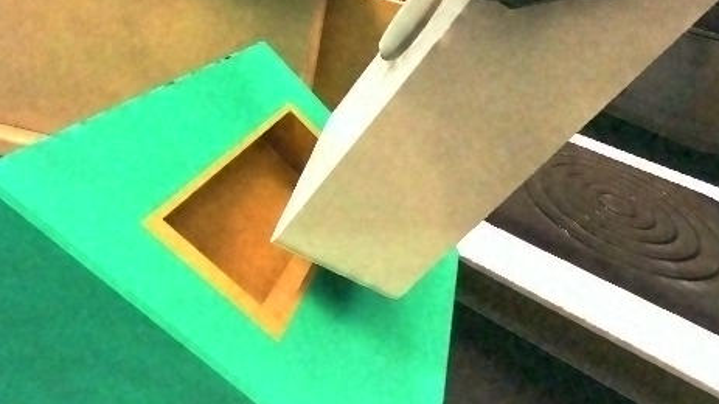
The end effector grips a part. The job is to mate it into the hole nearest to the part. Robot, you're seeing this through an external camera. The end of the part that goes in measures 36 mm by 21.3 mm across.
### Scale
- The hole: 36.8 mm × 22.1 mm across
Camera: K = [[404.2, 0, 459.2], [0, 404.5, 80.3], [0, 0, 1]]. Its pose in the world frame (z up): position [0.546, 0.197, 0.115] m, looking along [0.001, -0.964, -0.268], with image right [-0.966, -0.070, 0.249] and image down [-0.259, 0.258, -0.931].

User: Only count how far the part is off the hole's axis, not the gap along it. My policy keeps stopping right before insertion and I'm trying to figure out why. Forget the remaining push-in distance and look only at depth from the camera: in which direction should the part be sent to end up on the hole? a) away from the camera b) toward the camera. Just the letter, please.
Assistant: b
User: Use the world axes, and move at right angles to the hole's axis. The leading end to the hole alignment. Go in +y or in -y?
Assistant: +y
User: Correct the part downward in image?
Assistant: No
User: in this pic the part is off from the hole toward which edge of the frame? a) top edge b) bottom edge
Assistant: b
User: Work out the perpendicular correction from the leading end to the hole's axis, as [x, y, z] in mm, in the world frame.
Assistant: [6.8, 3.3, 5.0]
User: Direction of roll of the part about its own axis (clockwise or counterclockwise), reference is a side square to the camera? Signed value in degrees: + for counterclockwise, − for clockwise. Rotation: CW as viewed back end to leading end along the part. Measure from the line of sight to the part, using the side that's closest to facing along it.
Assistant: +18.2
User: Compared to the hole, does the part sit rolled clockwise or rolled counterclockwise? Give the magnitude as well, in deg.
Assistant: 9.5° counterclockwise
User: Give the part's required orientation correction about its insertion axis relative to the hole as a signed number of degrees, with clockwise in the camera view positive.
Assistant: 9.5°
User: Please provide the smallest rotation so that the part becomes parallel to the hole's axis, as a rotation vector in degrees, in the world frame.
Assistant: [1, -12, 2]
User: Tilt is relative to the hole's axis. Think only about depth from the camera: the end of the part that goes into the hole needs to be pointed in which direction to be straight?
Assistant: Toward the camera
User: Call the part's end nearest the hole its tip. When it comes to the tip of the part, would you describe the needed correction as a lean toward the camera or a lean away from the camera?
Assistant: Toward
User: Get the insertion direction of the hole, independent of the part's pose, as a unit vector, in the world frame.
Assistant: [0.61, -0.05, -0.79]
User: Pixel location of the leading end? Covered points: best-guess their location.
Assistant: [354, 196]
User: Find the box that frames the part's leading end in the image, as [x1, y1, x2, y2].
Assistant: [265, 117, 407, 305]
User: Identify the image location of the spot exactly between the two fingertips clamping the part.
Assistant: [514, 2]
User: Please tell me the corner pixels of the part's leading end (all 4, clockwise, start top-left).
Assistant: [328, 117], [407, 165], [390, 305], [265, 247]
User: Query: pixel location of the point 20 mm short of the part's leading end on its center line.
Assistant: [417, 124]
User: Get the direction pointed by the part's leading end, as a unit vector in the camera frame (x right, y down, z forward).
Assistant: [-0.63, 0.71, 0.32]
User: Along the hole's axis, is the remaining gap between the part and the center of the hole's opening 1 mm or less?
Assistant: no
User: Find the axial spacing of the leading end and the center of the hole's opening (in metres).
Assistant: 0.0081
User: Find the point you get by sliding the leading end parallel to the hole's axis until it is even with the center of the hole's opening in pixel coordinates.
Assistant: [324, 216]
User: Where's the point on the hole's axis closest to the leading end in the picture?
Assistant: [316, 172]
